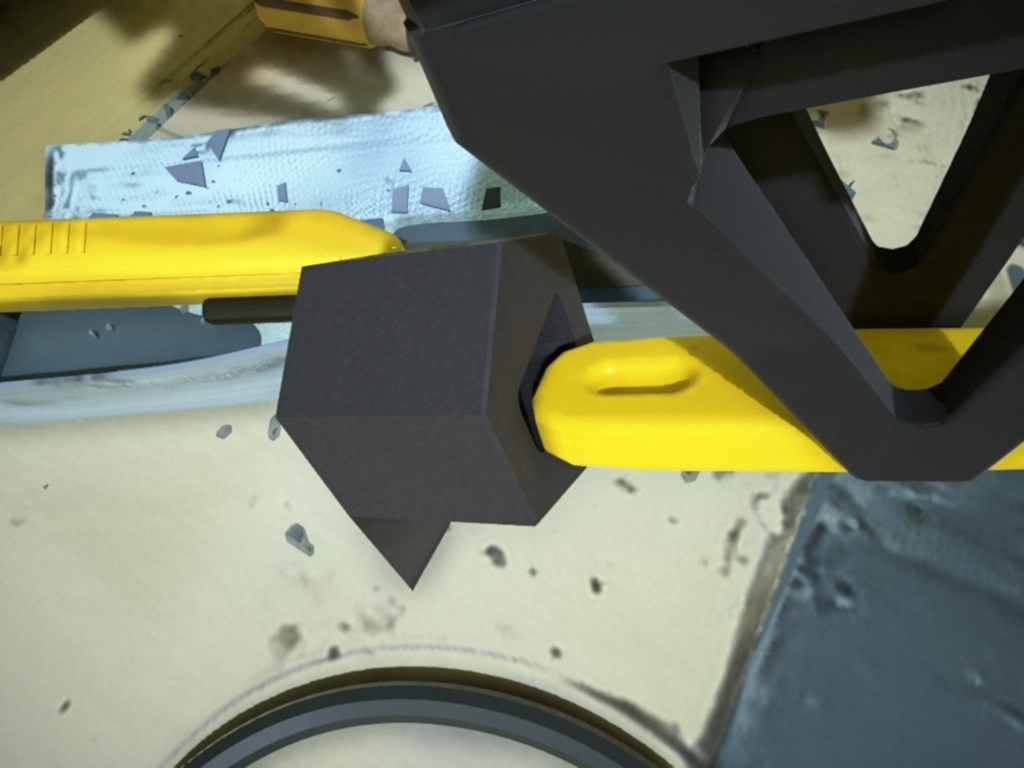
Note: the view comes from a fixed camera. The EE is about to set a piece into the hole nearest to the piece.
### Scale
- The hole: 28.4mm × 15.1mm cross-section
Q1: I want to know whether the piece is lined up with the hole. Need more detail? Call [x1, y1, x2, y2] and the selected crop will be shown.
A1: [380, 260, 750, 630]
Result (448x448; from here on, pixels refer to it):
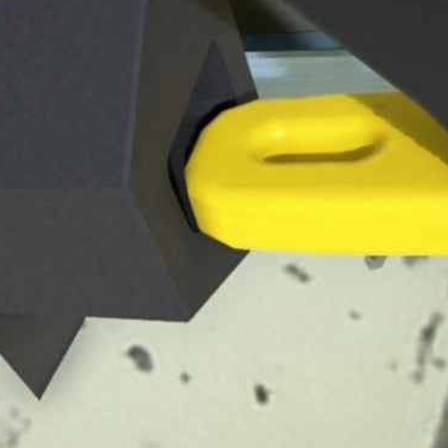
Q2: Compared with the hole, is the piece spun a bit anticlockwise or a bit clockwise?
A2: clockwise
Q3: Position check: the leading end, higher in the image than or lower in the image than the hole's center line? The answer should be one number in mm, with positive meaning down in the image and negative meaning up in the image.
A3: +5.2
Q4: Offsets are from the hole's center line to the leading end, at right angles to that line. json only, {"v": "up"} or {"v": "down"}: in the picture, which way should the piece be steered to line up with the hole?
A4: {"v": "up"}
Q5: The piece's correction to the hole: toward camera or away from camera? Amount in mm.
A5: Away from camera, 4.6 mm.
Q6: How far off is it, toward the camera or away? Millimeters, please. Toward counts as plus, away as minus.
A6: +4.6 mm
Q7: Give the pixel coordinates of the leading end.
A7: (197, 171)
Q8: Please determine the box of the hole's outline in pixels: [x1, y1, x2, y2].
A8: [163, 32, 240, 243]
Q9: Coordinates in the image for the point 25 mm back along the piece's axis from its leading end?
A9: (379, 169)
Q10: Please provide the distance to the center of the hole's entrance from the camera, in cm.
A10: 12.7 cm
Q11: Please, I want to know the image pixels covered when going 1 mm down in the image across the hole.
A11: 6.9
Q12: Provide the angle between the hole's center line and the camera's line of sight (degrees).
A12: 69°
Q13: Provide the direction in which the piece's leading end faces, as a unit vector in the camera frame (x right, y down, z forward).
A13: [-0.91, 0.02, 0.41]
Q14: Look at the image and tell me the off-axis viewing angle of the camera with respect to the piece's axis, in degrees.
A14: 68°
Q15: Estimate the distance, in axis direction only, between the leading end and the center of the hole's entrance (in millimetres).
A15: 0.4 mm
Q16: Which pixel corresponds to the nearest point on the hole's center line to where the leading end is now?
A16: (208, 134)
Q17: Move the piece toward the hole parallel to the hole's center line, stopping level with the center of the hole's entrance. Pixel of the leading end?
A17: (195, 171)
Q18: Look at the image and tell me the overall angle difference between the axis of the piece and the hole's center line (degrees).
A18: 0°
